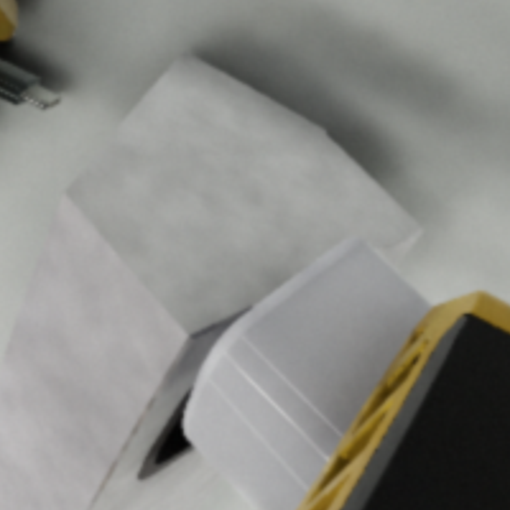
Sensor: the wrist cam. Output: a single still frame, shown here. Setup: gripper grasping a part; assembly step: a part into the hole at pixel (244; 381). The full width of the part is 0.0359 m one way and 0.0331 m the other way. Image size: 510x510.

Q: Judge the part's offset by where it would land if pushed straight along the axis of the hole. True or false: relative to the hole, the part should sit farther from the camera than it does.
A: True
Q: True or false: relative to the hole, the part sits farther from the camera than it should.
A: False
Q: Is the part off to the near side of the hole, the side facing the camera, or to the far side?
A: near
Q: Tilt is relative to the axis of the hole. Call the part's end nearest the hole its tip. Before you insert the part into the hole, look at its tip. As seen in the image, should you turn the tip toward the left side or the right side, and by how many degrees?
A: The right side, 2 degrees
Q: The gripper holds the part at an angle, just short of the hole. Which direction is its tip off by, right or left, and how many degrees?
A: Left, 2 degrees
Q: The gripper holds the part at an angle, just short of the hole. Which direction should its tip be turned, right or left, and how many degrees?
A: Right, 2 degrees
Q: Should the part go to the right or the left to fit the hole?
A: It should go to the left.
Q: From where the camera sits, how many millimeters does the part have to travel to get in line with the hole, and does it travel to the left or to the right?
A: 8 mm, to the left
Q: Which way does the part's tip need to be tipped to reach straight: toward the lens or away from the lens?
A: Away from the lens, by 2°.
